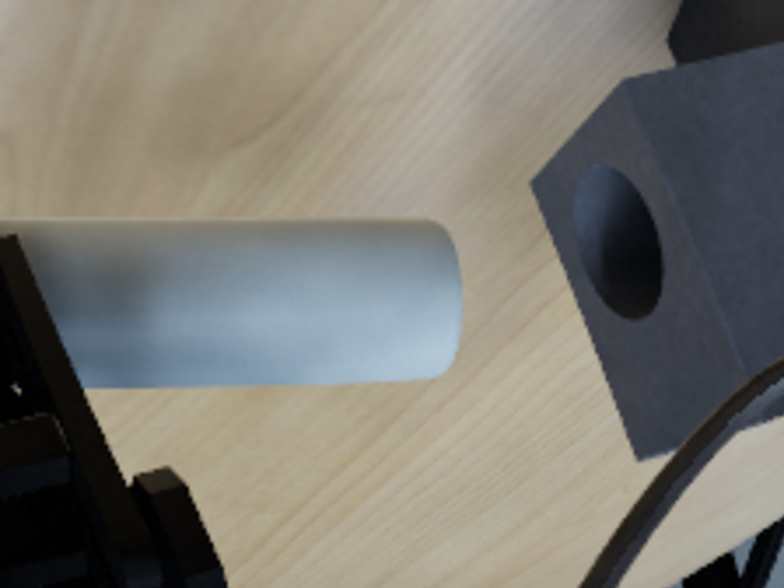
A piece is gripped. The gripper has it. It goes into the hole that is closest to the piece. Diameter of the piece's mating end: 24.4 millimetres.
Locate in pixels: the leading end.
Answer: (437, 297)
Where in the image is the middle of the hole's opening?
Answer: (615, 243)
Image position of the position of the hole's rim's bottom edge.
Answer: (638, 320)
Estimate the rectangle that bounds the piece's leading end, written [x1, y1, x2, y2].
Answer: [412, 217, 466, 376]
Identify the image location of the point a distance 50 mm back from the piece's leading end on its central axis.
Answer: (100, 303)
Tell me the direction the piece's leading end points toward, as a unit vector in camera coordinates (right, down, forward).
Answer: [0.98, 0.00, 0.22]
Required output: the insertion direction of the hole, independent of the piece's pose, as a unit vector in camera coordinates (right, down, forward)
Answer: [0.94, -0.24, 0.26]
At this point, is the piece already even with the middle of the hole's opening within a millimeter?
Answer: No
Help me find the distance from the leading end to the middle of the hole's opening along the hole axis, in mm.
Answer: 33.0 mm
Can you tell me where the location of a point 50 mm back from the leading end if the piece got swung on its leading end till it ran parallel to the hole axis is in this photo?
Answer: (112, 389)
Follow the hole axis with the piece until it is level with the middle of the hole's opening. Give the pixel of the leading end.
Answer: (618, 241)
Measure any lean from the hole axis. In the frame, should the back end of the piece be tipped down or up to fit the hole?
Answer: down
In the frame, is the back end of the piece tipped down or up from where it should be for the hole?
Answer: up
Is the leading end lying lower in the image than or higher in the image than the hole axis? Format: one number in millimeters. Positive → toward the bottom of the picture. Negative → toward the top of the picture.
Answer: -0.1
